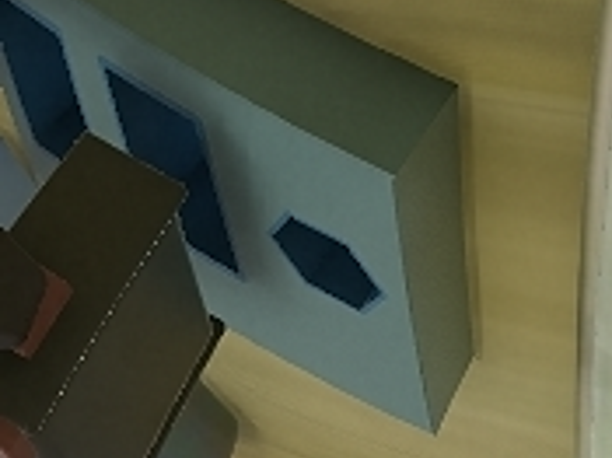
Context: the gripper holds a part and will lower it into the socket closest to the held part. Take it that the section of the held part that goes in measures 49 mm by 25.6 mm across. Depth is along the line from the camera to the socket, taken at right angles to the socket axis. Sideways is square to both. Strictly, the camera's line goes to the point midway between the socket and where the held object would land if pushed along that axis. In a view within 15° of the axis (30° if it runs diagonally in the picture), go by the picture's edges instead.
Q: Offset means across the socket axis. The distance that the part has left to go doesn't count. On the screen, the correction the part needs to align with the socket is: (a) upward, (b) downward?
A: (a) upward
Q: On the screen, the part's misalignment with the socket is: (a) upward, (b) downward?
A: (b) downward
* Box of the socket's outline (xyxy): [103, 65, 240, 276]
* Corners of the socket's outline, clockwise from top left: (103, 65), (198, 124), (240, 276), (152, 222)
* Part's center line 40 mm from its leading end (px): (64, 382)
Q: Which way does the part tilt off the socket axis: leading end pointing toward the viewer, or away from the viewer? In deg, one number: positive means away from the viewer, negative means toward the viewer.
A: 3
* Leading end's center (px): (160, 231)
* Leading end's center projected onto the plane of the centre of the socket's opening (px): (192, 191)
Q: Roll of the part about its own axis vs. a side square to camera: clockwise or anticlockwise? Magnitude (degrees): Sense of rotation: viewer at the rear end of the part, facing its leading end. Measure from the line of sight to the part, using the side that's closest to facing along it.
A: Anticlockwise, 29 degrees
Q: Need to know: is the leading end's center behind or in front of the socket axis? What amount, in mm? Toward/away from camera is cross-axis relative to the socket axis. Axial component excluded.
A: In front, 2.3 mm
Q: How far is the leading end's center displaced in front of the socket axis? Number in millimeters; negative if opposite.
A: 2.3
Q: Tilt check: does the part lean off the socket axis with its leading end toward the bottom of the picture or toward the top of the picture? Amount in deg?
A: Up, 3 degrees
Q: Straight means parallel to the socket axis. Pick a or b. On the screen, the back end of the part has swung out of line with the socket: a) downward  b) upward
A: a
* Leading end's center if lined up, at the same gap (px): (141, 217)
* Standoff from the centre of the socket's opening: 12.1 mm
